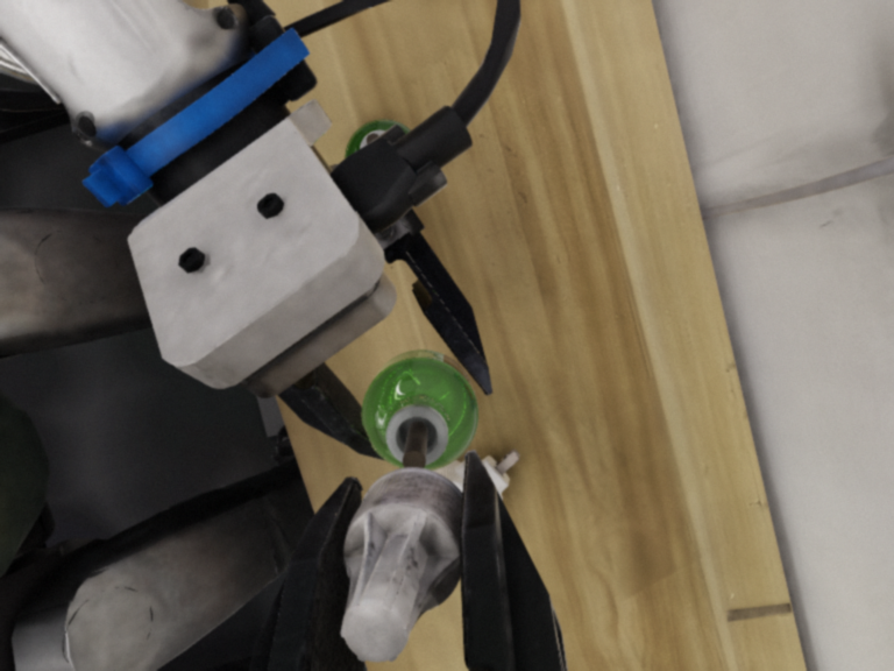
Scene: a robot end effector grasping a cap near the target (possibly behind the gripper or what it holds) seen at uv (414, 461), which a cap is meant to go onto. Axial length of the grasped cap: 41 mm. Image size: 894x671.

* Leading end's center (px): (415, 521)
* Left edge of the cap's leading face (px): (360, 512)
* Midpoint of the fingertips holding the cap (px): (412, 478)
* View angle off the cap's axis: 29°
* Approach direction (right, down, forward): [-0.02, -0.13, 0.99]
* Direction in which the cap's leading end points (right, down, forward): [0.13, -0.16, 0.98]
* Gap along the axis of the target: 29.2 mm
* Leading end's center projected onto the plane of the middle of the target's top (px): (419, 476)
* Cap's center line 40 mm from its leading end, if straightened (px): (407, 626)
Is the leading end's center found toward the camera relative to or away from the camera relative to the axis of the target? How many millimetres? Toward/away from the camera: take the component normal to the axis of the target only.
Away, 4.3 mm
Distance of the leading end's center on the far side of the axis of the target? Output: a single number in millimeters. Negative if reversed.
4.3
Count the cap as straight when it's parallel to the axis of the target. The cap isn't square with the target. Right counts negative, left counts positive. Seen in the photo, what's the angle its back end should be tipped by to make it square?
-8°
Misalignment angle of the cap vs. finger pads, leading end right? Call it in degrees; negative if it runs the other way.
1
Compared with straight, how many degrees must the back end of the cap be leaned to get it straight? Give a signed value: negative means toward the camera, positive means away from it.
-3°
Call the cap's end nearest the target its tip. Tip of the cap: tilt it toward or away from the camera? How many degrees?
Away, 3°
